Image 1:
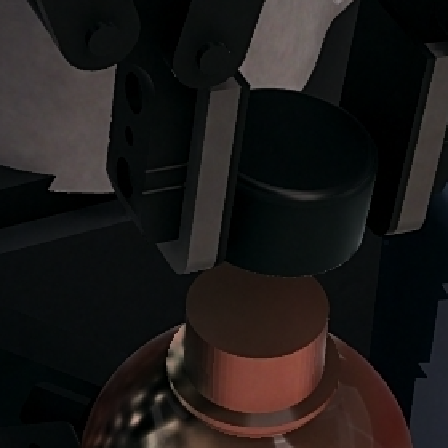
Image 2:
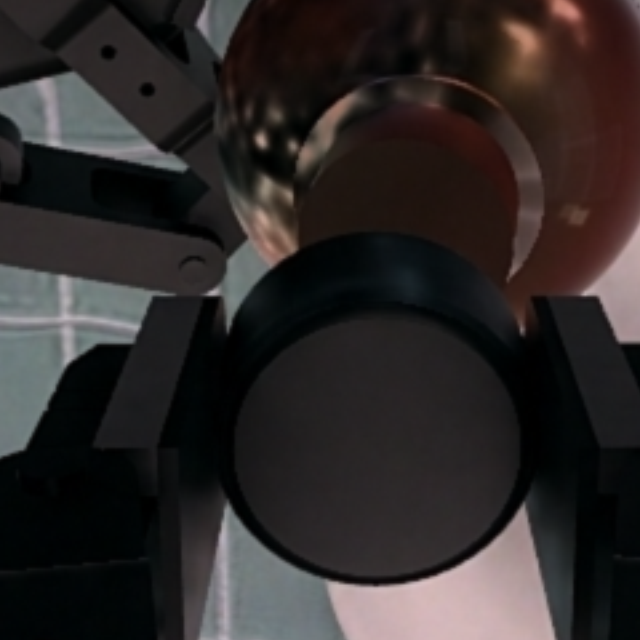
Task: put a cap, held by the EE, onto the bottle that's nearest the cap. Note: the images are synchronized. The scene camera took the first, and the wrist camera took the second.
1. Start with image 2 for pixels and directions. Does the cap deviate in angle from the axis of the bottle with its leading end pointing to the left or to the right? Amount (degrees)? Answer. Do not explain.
left, 7°

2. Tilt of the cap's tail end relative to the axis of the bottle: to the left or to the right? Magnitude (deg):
right, 7°

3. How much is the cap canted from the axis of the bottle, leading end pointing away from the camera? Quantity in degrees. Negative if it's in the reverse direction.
+3

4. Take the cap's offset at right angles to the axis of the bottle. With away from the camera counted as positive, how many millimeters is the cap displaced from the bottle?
4.0 mm
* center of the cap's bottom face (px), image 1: [272, 217]
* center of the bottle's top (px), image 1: [257, 306]
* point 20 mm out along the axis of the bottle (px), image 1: [262, 223]
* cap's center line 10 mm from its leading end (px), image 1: [282, 170]
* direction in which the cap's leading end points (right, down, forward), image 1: [-0.20, 0.74, 0.64]
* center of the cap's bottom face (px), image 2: [374, 372]
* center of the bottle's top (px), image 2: [404, 242]
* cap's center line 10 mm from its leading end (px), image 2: [376, 418]
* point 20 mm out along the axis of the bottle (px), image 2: [384, 315]
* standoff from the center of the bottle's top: 25.0 mm
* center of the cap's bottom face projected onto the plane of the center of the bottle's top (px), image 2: [401, 275]
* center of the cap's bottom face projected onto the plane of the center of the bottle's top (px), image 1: [265, 322]
